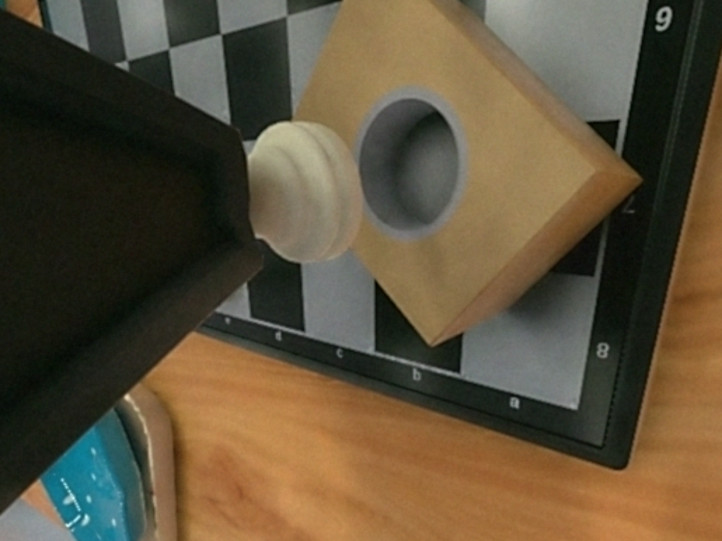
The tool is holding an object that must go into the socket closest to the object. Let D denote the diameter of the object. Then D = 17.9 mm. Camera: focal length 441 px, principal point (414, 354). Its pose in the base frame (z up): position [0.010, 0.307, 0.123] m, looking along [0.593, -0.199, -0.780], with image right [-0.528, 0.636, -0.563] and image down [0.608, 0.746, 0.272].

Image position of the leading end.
(317, 194)
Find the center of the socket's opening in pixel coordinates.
(405, 167)
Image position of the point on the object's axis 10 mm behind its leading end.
(255, 198)
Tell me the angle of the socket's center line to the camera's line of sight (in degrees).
36°
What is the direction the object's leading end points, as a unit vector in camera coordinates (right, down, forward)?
[0.60, -0.31, 0.74]
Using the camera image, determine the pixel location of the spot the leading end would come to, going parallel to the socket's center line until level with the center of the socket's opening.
(406, 196)
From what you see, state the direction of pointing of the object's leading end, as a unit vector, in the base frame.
[-0.07, 0.01, -1.00]
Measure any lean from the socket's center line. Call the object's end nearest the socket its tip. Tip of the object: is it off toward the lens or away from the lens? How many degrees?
Toward the lens, 3°
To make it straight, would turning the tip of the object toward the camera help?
No
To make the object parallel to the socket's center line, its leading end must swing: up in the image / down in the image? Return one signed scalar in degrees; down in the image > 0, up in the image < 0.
+3
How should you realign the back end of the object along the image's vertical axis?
Tilt it up
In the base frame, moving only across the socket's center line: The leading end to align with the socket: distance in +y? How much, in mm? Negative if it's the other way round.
-3
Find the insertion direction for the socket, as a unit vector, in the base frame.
[0.00, 0.00, -1.00]
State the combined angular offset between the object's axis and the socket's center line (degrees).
4°
